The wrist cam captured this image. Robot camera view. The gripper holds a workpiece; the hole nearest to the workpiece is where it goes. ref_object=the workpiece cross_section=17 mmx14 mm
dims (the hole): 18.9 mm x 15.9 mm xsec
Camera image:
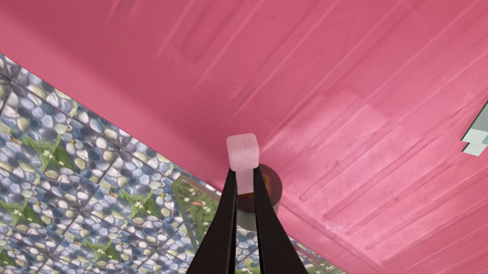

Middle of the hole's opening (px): (254, 185)
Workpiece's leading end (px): (244, 185)
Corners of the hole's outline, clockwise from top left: (241, 176), (266, 175), (268, 195), (241, 196)
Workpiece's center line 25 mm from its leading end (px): (243, 166)
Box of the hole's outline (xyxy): [241, 175, 268, 196]
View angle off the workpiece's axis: 28°
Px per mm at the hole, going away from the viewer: 1.2
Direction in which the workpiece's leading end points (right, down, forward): [0.03, 0.67, 0.74]
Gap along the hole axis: 1.3 mm
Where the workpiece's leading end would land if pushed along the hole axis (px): (245, 186)
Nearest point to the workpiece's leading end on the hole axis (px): (254, 184)
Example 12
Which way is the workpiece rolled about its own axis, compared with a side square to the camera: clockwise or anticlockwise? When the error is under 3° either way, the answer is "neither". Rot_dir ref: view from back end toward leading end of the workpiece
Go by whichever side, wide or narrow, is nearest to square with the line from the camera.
Anticlockwise
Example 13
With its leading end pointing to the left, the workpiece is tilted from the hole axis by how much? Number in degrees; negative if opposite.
0
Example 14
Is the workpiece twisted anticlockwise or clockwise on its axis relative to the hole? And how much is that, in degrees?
9° anticlockwise
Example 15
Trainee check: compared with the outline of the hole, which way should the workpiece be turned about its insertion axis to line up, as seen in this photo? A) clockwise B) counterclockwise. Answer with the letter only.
A
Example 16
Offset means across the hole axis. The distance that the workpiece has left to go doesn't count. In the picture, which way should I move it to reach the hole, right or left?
right
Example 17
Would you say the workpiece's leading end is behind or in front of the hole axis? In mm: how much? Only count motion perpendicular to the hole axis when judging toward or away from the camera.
0.6 mm in front
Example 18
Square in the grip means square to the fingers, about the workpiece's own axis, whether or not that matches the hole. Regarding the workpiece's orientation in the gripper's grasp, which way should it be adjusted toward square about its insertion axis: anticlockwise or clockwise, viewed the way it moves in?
Clockwise
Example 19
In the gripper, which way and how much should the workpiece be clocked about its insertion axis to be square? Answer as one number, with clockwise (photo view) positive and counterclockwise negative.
9°
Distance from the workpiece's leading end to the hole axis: 6.8 mm
